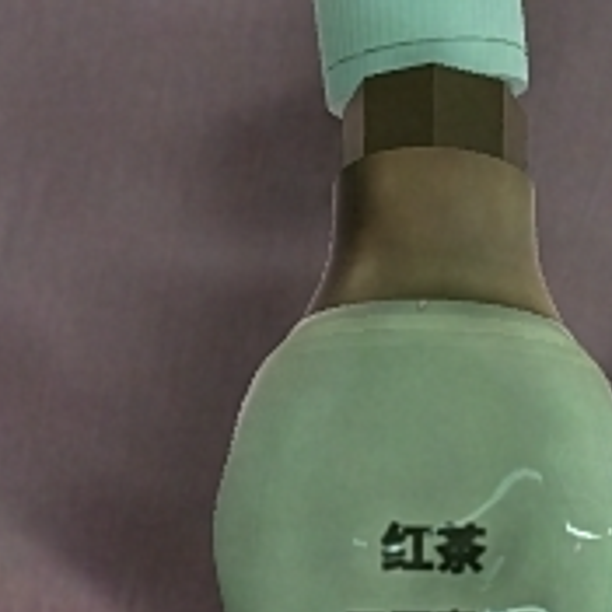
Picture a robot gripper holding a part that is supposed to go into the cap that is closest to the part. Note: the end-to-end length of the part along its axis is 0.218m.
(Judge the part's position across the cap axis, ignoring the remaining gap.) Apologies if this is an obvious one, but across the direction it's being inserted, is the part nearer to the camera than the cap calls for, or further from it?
nearer
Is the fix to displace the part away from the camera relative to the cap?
Yes
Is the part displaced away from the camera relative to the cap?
No
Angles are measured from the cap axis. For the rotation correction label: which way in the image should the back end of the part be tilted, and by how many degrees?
Right, 7.0°
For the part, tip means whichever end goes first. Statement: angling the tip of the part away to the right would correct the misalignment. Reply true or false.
false
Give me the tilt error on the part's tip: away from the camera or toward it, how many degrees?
Away from the camera, 15.9°
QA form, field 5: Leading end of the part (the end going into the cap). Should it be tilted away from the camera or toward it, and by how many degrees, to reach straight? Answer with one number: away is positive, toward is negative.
-15.9°
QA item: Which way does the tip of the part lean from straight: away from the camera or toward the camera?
The tip leans 15.9° away from the camera.
